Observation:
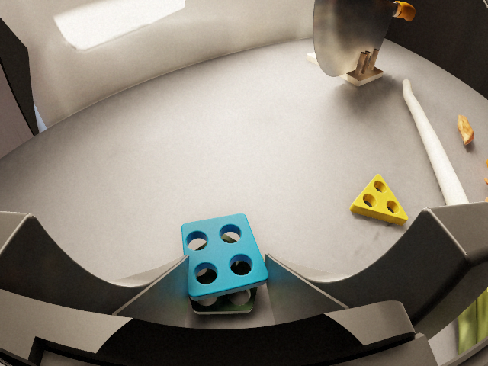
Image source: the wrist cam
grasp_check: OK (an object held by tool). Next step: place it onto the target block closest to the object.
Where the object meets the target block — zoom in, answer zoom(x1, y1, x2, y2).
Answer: zoom(140, 200, 290, 350)
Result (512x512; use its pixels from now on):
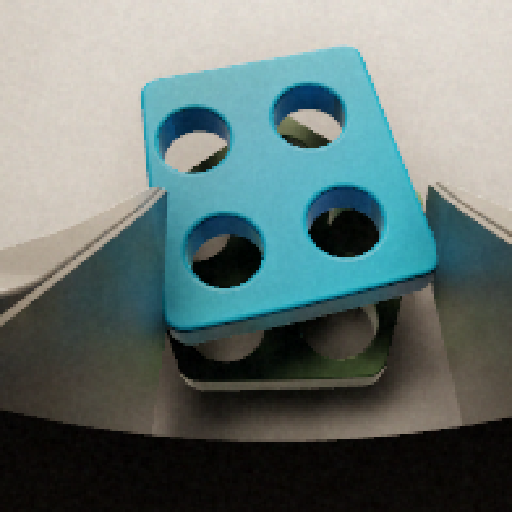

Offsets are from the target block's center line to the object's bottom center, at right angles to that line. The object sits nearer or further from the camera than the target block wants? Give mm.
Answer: Further, 7.9 mm.

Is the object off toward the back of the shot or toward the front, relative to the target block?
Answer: Toward the back

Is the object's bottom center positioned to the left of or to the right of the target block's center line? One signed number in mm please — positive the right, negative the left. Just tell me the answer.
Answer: -0.4

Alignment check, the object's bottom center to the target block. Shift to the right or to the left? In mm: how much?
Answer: right, 0.4 mm

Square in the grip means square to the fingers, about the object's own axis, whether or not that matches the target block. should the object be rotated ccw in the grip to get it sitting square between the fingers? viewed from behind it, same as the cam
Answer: no

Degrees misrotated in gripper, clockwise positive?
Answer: -13°

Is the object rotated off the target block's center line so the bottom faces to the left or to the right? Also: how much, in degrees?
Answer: right, 1 degree

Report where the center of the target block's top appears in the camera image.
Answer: (279, 251)

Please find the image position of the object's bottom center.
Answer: (274, 196)

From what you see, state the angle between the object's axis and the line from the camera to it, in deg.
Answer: 24 degrees

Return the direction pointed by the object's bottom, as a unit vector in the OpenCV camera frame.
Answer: [-0.05, 0.66, 0.75]

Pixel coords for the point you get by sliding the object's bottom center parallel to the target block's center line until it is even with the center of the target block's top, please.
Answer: (275, 209)
